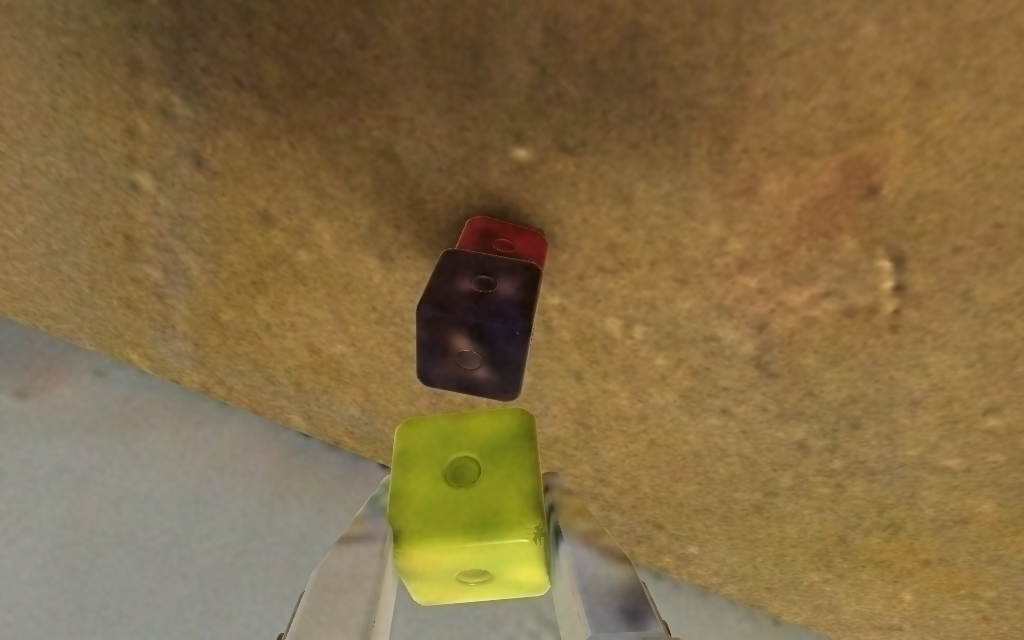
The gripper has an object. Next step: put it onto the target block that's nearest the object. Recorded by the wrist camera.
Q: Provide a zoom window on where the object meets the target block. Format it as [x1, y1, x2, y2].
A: [260, 170, 720, 630]
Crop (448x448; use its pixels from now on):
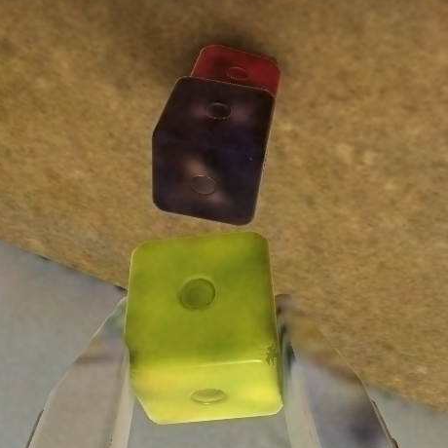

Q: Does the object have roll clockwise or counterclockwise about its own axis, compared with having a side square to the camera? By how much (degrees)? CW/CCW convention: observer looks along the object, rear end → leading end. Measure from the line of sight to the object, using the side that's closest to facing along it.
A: 8 deg counterclockwise

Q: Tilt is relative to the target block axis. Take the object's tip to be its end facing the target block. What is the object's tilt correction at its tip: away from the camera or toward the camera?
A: The tip needs 2° away from the camera.

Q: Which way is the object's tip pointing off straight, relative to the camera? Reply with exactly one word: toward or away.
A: toward

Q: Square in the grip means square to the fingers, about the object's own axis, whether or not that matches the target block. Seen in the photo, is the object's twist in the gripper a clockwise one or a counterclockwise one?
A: It's a counterclockwise twist.

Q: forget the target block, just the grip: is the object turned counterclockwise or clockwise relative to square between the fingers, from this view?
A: counterclockwise

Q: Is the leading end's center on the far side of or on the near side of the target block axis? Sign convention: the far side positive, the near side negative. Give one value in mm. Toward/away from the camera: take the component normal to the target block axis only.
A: -1.9

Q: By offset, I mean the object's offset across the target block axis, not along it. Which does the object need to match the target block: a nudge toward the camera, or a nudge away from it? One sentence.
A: It needs a nudge away from the camera.

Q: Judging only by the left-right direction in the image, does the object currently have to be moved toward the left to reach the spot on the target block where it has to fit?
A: Yes

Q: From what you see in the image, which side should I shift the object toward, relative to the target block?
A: The left

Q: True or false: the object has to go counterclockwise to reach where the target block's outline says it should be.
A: False.

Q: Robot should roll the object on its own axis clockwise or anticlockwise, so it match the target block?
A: clockwise

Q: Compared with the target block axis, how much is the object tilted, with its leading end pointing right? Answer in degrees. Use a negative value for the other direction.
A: -13

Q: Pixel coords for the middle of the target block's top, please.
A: [203, 186]

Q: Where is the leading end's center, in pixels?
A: [207, 268]

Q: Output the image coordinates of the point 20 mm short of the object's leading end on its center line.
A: [208, 335]

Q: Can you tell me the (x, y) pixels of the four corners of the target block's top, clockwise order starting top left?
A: [151, 136], [261, 157], [249, 230], [151, 211]

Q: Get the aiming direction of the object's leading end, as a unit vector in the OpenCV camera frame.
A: [-0.05, -0.72, 0.70]

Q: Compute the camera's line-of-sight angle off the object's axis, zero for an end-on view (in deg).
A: 58

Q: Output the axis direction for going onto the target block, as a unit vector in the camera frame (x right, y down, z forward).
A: [0.16, -0.64, 0.75]

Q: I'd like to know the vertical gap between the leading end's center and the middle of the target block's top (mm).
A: 31.5

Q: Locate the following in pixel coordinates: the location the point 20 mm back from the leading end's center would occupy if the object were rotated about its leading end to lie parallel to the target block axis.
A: [190, 331]

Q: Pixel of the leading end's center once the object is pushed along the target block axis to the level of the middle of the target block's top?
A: [228, 189]

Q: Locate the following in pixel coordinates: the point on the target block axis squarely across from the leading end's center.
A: [178, 264]
